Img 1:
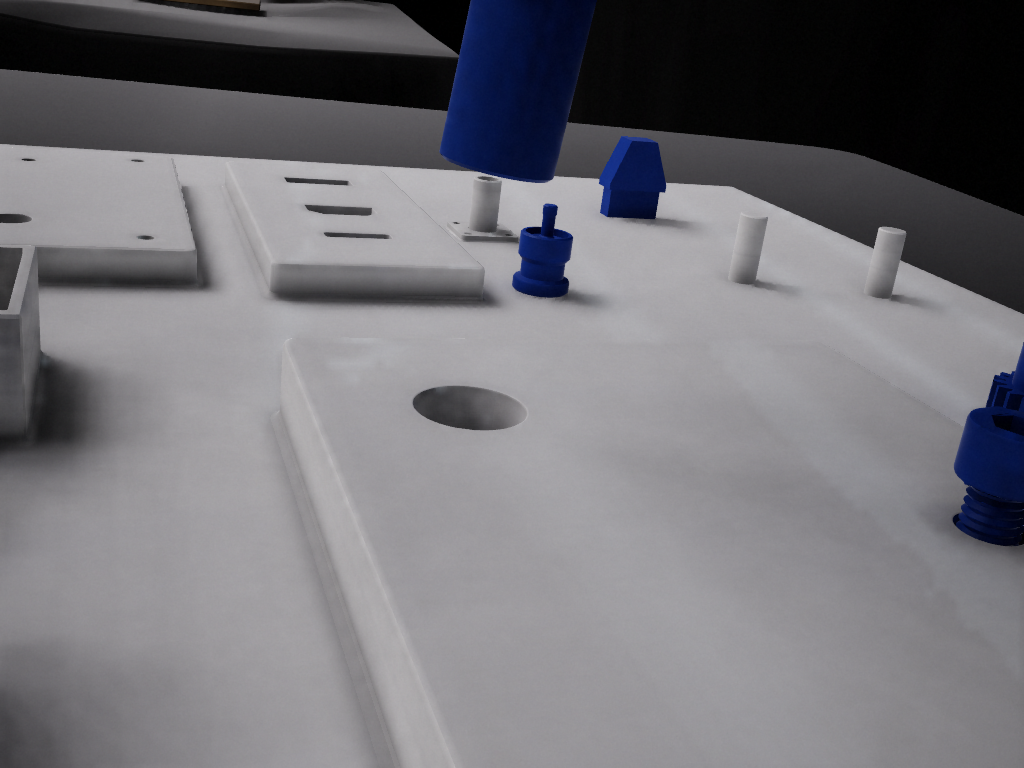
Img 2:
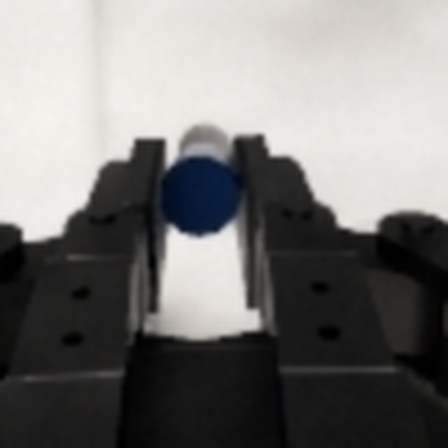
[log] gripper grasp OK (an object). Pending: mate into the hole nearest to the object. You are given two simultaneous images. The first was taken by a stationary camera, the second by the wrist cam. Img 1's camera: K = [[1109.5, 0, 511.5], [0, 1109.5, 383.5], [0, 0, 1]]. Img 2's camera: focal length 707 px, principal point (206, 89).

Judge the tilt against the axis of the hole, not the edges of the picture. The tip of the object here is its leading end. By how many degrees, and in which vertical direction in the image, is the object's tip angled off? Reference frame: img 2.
7° down
